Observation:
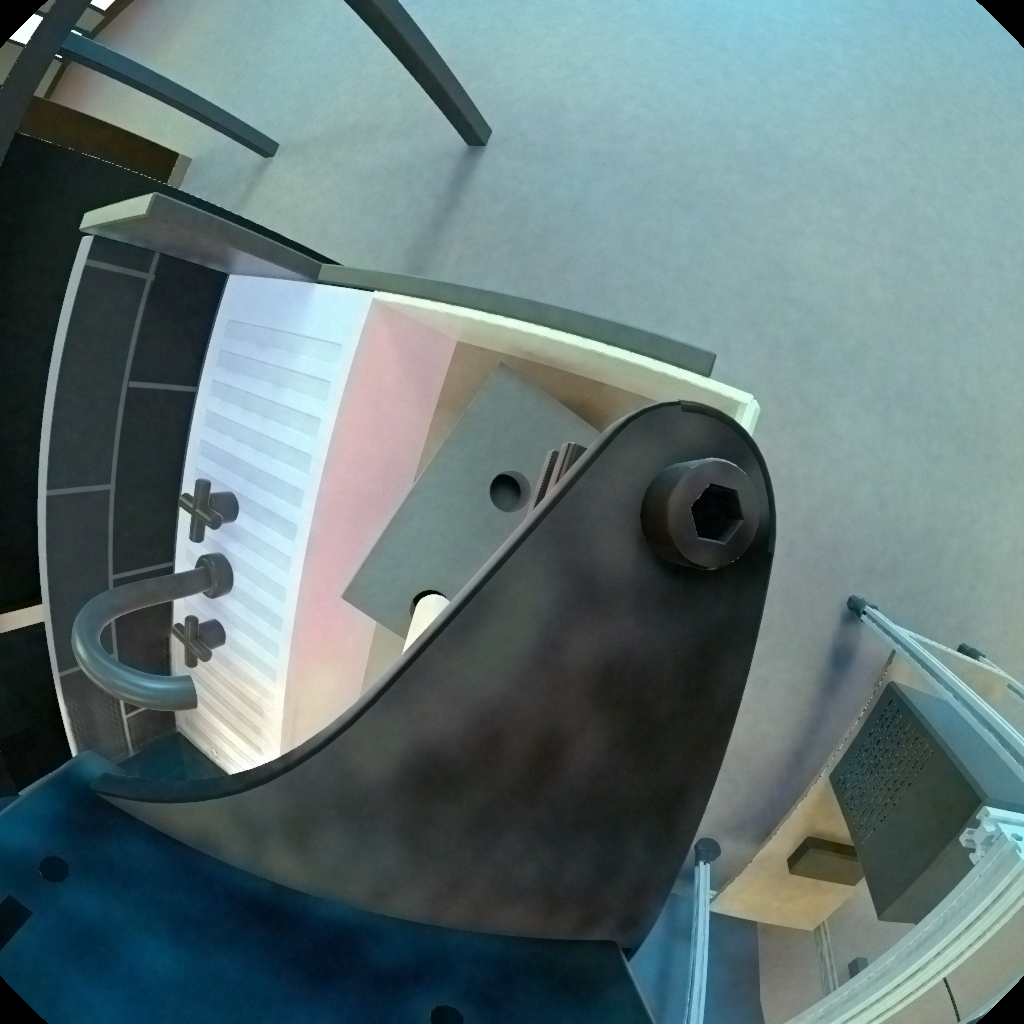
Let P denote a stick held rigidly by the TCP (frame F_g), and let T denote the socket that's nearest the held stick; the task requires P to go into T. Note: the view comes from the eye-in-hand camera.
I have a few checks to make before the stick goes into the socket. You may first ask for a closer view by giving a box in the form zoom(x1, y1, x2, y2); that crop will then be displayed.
zoom(380, 540, 480, 640)
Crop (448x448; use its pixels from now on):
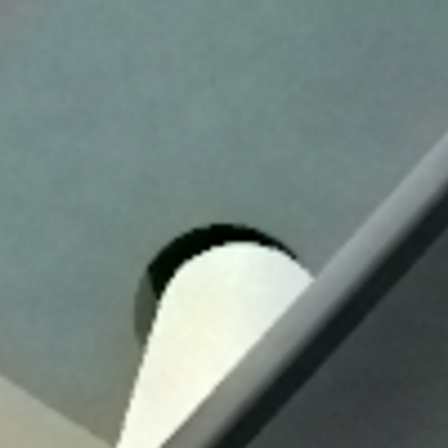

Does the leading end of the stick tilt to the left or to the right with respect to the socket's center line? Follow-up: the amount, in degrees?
1 degree right
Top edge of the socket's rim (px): [223, 223]
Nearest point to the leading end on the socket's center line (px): [221, 375]
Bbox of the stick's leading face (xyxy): [157, 242, 328, 409]

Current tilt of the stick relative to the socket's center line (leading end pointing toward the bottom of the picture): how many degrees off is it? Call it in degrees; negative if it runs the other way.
1

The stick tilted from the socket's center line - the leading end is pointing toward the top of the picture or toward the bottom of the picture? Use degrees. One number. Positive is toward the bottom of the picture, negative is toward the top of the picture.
1
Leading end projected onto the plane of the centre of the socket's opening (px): [245, 271]

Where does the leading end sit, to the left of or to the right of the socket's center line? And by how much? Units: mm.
2.0 mm right
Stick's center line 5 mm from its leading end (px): [241, 339]
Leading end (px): [243, 326]

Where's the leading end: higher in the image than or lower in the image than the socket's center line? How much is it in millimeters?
4.3 mm higher

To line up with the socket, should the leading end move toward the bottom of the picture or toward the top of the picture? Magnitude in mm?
4.3 mm down
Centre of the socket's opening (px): [225, 315]
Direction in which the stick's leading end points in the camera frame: [-0.14, -0.01, 0.99]
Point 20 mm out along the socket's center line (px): [222, 365]
